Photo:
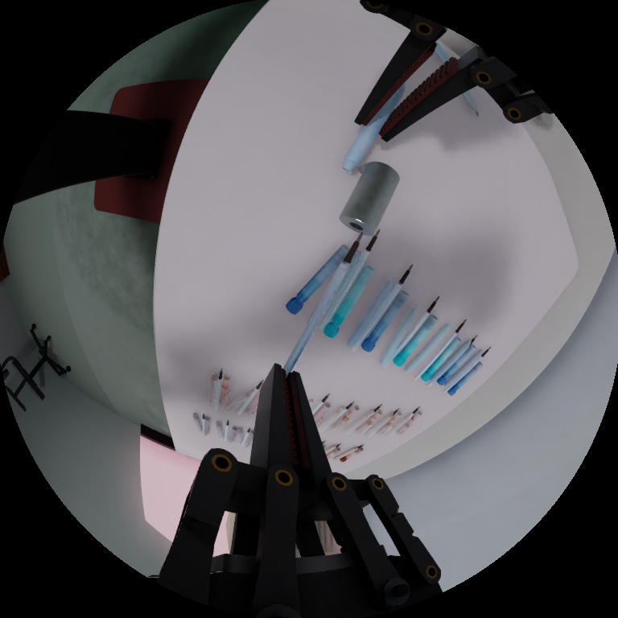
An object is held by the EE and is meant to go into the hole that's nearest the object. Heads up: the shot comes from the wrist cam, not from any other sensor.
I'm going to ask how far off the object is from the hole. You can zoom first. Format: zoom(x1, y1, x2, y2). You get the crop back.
zoom(320, 190, 420, 290)
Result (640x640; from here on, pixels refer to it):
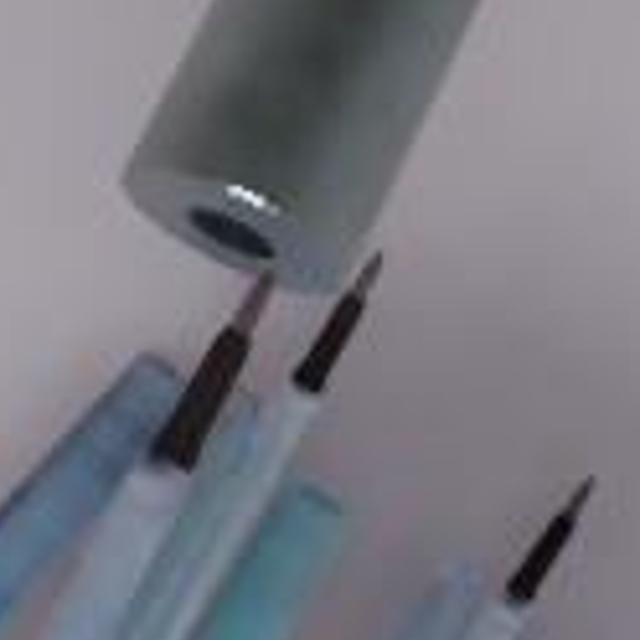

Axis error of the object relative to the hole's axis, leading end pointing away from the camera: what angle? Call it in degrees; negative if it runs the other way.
1
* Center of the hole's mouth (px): (231, 233)
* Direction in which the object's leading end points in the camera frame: [0.47, -0.87, -0.13]
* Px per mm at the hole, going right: 10.8
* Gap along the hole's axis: 1.7 mm
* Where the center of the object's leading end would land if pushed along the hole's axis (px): (279, 255)
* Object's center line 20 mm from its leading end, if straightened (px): (177, 459)
